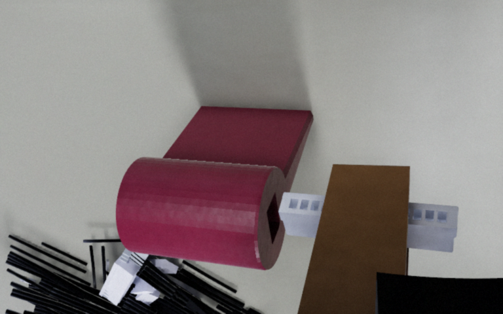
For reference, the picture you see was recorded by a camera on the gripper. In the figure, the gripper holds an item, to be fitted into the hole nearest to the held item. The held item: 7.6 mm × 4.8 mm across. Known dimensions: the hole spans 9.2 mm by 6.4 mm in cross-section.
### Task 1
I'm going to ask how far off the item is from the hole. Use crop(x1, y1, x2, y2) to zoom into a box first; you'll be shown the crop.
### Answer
crop(200, 24, 490, 314)
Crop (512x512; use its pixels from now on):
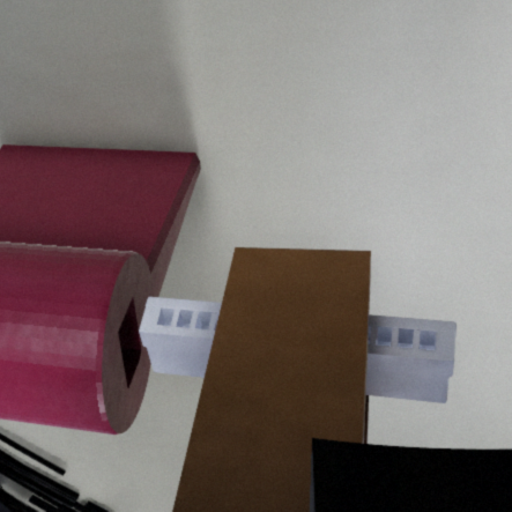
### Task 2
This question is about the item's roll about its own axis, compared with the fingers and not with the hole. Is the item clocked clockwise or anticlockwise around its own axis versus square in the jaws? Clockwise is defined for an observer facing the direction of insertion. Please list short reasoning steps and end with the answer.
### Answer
Across its leading end, its midline runs from [143, 352] to [153, 317]
Square in the fingers, that would run from [142, 350] to [153, 319]
So it's rolled about 10° anticlockwise
So: anticlockwise
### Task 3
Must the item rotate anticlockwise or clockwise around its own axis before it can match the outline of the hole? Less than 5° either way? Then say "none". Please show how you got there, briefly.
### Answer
Across its leading end, its midline runs from [143, 352] to [153, 317]
Matched to the hole, that would run from [142, 349] to [153, 319]
So it's rolled about 11° anticlockwise
So: clockwise
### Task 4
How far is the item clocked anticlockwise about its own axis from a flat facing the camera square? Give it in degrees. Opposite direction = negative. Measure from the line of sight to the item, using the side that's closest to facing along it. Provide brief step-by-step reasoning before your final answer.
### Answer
Across its leading end, its midline runs from [143, 352] to [153, 317]
Square to the camera, that would run from [146, 356] to [150, 312]
So it's rolled about 35° clockwise
So: -35
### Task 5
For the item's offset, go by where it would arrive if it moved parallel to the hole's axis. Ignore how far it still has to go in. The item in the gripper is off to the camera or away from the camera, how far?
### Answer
To the camera, 7.7 mm.
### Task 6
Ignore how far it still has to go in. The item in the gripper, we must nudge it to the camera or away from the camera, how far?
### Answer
Away from the camera, 7.7 mm.
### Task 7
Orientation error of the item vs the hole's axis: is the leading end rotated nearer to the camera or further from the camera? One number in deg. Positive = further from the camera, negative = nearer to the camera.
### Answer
0
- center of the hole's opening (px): [130, 342]
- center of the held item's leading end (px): [148, 334]
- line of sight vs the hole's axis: 74°
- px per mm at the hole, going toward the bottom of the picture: 8.6
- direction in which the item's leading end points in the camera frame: [-0.94, -0.06, 0.33]
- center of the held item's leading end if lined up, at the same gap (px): [164, 346]
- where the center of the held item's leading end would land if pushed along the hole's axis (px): [112, 330]
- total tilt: 0°
